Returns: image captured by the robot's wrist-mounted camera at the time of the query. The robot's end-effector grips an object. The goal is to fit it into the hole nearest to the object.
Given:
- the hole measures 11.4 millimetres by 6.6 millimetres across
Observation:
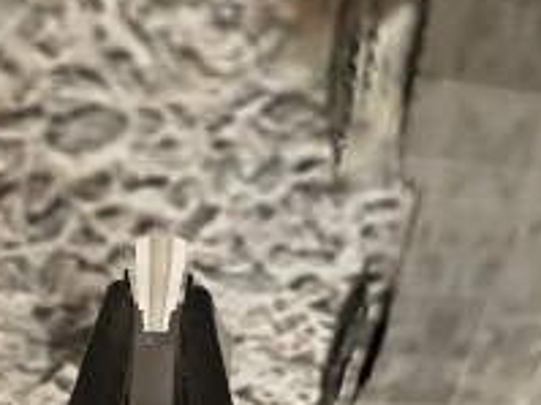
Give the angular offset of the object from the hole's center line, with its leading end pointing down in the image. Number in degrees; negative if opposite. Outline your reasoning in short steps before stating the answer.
Leading end at (155, 325)
50 mm back along its center line: (159, 271)
If it were straight, that would be at (94, 247)
The difference has a component of 28.1 px down in the image
At about 5.36 px/mm, that's 28.1 / 5.36 = 5.2 mm
Its rear end leans asin(5.2 / 50) = 6° that way, so its leading end points up in the image
Answer: -6
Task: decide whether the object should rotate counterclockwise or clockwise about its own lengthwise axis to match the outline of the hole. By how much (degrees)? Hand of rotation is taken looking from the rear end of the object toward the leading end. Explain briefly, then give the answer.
Across its leading end, its midline runs from (143, 325) to (167, 325)
Matched to the hole, that would run from (143, 324) to (166, 326)
So it's rolled about 2° counterclockwise
Answer: Clockwise, 2°
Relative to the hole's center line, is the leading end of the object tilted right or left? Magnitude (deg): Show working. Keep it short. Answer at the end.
Leading end at (155, 325)
50 mm back along its center line: (159, 271)
If it were straight, that would be at (94, 247)
The difference has a component of 62.5 px right
At about 5.64 px/mm, that's 62.5 / 5.64 = 11.1 mm
Its rear end leans asin(11.1 / 50) = 13° that way, so its leading end points left
Answer: Left, 13°
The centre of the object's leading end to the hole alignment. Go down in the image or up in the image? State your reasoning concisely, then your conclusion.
Leading end at (155, 325), hole at (157, 332)
Gap along the axis ≈ 12.4 mm
Pushed straight in, it lands at (165, 338)
Its miss has a component of 6.7 px down in the image
Scale that way ≈ 3.77 px/mm
Offset = 6.7 / 3.77 = 1.8 mm
Answer: Up
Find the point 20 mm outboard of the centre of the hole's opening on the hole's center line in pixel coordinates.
(139, 309)
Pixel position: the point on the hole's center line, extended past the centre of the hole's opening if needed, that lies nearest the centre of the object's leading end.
(146, 319)
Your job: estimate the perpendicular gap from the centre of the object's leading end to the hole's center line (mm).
2.8 mm
